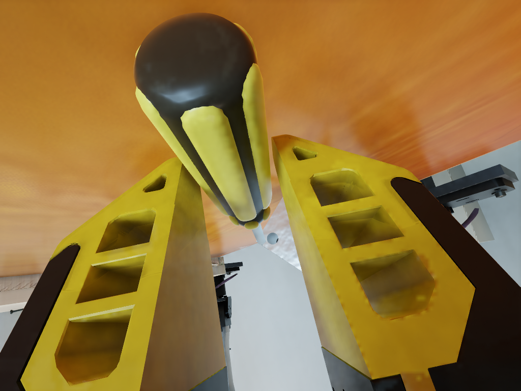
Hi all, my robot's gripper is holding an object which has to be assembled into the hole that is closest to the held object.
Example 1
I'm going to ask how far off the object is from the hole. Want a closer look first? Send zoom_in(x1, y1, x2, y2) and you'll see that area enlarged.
zoom_in(210, 200, 310, 300)
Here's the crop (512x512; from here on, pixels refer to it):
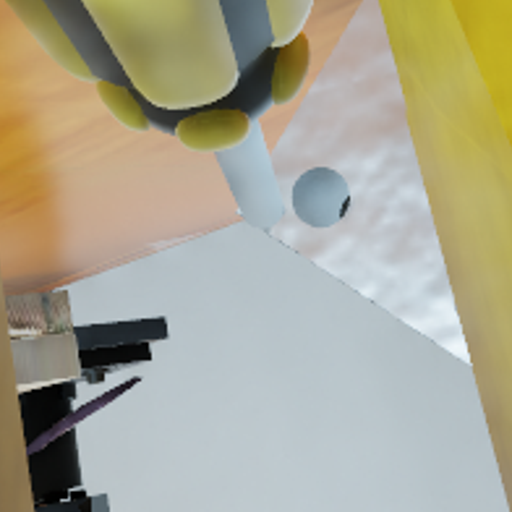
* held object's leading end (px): (269, 225)
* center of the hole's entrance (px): (320, 197)
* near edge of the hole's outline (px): (348, 207)
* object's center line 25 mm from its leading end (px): (255, 188)
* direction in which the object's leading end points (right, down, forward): [0.08, 0.34, 0.94]
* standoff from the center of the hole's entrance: 30 mm
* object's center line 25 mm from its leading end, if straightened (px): (210, 207)
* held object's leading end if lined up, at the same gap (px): (266, 174)
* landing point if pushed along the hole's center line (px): (323, 242)
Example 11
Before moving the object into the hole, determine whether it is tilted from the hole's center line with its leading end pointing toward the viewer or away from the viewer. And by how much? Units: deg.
10° away
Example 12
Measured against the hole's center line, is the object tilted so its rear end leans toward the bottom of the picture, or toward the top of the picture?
up
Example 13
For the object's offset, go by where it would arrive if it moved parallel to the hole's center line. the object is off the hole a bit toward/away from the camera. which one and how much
toward, 3 mm
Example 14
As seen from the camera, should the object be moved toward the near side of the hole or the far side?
far
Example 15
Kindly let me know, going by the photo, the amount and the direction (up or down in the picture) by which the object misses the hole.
Down, 6 mm
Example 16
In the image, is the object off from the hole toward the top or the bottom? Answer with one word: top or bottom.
bottom
